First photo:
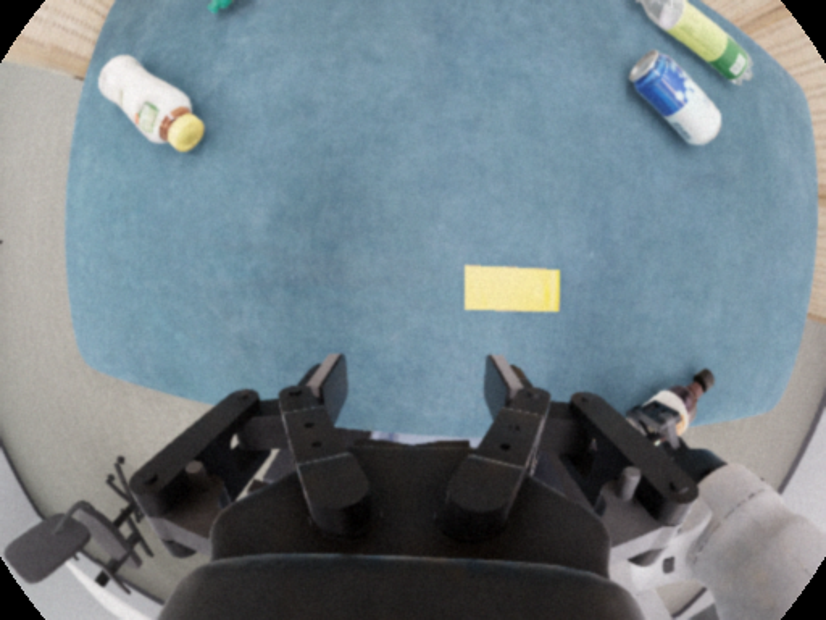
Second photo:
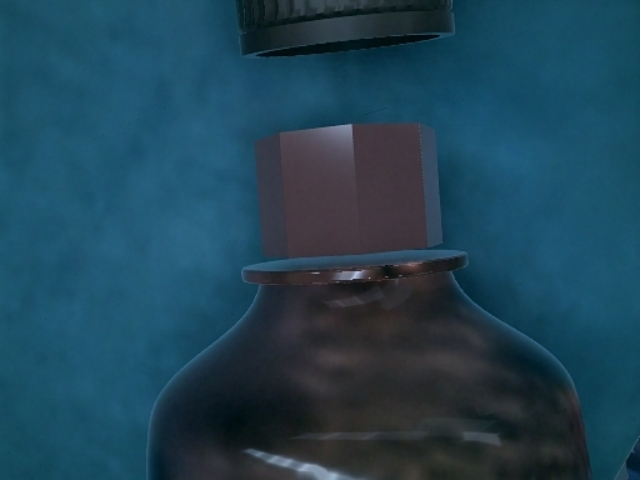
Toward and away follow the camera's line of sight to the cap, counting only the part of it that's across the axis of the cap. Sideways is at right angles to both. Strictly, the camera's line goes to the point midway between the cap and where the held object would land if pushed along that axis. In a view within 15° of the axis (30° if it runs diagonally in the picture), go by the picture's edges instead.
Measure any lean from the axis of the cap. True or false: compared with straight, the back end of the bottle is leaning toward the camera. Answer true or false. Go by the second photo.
true
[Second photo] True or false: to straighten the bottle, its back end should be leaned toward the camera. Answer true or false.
false
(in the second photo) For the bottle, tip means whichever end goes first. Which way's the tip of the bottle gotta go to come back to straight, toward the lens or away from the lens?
Toward
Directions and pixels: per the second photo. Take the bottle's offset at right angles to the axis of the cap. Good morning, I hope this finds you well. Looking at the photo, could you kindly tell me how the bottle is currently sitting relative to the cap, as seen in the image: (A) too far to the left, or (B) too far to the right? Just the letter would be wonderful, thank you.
A
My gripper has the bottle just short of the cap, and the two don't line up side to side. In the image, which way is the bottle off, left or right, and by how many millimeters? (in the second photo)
Left, 1.6 mm
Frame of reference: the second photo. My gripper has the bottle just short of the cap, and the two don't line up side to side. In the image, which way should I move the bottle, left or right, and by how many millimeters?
Right, 1.6 mm
